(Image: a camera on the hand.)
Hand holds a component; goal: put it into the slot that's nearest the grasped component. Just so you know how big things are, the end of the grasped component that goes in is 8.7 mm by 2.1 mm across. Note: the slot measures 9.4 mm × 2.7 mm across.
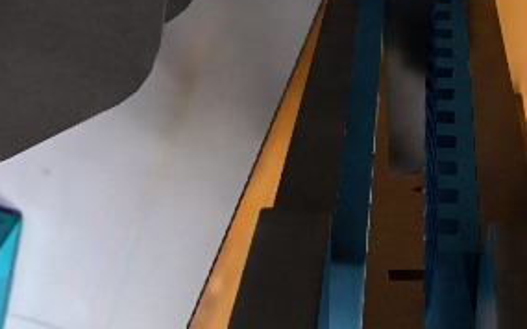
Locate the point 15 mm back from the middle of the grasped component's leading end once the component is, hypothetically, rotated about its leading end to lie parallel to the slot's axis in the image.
(402, 91)

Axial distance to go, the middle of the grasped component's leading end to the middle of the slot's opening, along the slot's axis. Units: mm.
22.7 mm

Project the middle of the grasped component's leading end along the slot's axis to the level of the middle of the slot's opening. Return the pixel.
(410, 286)

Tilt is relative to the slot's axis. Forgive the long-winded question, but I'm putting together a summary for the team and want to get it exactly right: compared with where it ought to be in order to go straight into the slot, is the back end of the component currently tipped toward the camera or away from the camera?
Toward

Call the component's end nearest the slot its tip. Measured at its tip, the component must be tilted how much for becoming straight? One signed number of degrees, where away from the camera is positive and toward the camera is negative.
-5°

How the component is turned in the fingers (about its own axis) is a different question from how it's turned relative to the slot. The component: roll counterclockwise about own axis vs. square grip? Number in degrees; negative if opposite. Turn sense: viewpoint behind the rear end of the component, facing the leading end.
0

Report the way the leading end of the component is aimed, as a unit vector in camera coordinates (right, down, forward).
[-0.07, 0.79, 0.61]

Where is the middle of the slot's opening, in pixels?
(414, 274)

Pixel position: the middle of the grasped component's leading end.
(405, 176)

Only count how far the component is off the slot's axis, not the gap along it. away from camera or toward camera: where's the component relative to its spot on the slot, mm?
toward camera, 2.9 mm

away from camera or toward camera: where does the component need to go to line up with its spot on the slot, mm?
away from camera, 2.9 mm
